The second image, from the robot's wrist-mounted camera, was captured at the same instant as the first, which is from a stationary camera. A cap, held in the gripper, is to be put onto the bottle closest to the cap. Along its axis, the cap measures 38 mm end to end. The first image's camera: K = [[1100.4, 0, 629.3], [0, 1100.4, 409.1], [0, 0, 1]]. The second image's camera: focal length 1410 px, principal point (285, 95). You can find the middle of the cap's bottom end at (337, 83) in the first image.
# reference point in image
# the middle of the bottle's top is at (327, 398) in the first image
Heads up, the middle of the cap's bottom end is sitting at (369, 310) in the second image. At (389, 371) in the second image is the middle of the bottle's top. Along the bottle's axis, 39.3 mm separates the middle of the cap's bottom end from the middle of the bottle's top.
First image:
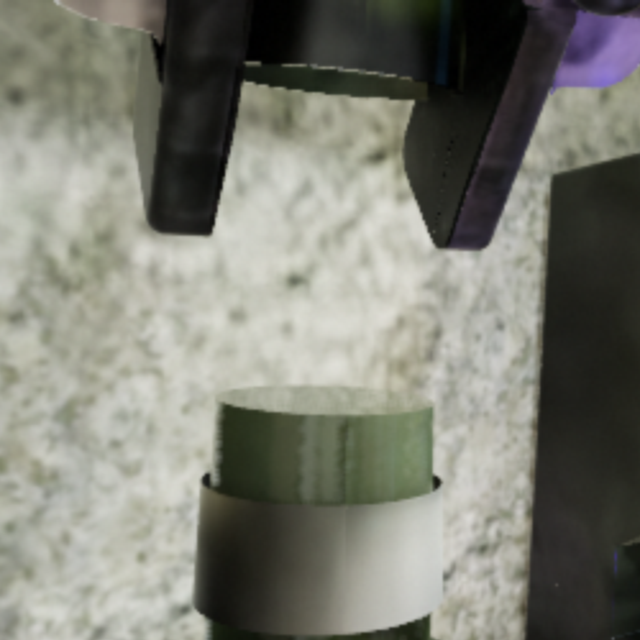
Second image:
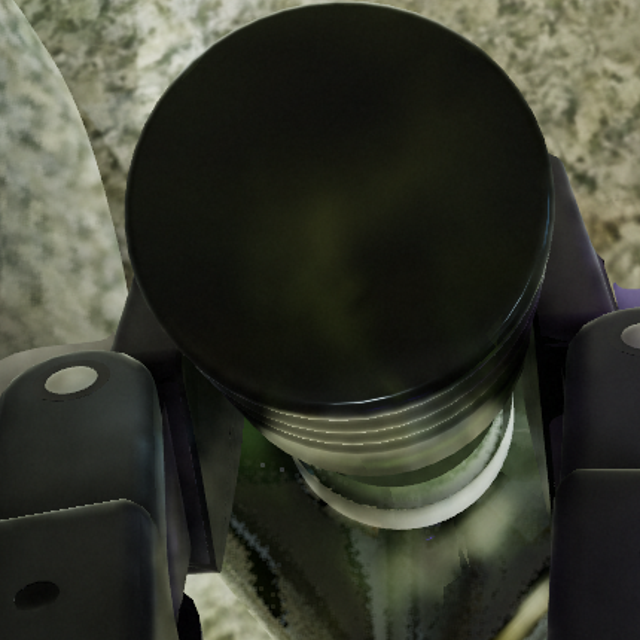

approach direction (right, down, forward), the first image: [-0.07, 0.99, 0.14]
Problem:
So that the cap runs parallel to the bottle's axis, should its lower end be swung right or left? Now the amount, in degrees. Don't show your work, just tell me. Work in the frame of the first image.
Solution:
0°
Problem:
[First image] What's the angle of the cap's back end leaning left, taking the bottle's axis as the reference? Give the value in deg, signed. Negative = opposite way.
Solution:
0
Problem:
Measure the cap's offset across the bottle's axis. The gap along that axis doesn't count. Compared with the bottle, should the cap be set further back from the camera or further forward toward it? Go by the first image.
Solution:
Further back
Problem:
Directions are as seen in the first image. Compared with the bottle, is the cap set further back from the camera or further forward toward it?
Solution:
Further forward
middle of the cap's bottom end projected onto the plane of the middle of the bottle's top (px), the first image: (327, 401)
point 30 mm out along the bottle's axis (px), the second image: (377, 312)
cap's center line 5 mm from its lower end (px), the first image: (338, 41)
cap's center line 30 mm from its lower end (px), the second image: (343, 223)
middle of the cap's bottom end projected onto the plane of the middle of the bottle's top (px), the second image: (386, 389)
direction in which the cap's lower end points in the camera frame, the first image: [-0.07, 0.98, 0.16]
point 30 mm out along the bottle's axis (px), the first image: (334, 162)
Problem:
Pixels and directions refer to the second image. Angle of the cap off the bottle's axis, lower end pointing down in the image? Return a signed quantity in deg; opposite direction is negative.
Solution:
-1
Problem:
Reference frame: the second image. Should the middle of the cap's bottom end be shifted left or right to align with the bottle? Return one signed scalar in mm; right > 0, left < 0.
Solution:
+0.4
